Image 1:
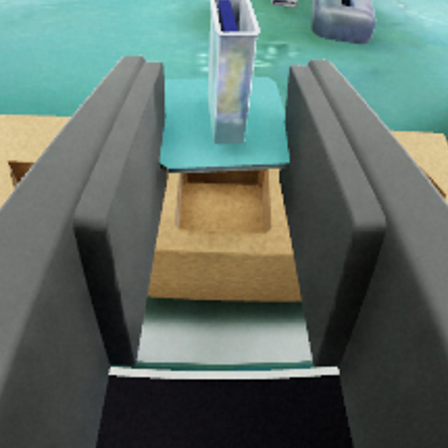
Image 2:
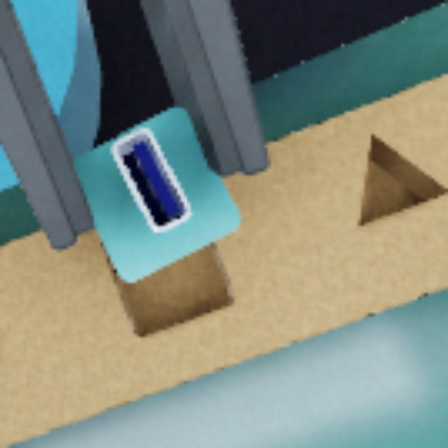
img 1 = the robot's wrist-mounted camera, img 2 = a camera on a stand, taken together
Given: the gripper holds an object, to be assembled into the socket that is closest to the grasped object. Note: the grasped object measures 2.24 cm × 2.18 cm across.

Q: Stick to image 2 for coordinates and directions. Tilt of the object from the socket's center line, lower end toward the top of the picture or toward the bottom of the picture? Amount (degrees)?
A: up, 4°
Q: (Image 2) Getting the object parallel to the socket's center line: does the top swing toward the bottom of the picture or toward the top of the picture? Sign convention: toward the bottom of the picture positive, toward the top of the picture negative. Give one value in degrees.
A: -4
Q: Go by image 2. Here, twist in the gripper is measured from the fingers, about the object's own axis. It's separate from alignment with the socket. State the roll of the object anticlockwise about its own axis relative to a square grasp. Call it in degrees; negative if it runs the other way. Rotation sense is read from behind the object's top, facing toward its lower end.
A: 6
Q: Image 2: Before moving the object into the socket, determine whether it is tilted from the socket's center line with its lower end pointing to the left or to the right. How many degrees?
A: left, 1°
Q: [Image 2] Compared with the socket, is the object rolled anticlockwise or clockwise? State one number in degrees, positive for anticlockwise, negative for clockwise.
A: 7
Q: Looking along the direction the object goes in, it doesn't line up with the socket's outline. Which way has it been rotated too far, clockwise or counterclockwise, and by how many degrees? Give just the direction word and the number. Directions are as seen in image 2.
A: counterclockwise 7
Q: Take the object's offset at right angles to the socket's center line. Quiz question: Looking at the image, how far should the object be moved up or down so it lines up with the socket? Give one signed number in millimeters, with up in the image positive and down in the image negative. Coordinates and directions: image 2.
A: -10.2 mm
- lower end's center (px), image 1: (223, 127)
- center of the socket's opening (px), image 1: (223, 190)
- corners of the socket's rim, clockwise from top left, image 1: (181, 151), (267, 155), (272, 233), (173, 229)
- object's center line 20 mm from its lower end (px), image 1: (229, 28)
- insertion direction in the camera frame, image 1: [-0.05, 0.66, 0.75]
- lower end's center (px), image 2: (153, 195)
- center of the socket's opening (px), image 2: (167, 268)
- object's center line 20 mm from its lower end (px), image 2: (153, 182)
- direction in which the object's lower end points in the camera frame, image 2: [0.09, 0.02, 1.00]
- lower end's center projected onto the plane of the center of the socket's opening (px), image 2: (156, 221)
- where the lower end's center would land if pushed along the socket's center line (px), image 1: (216, 225)
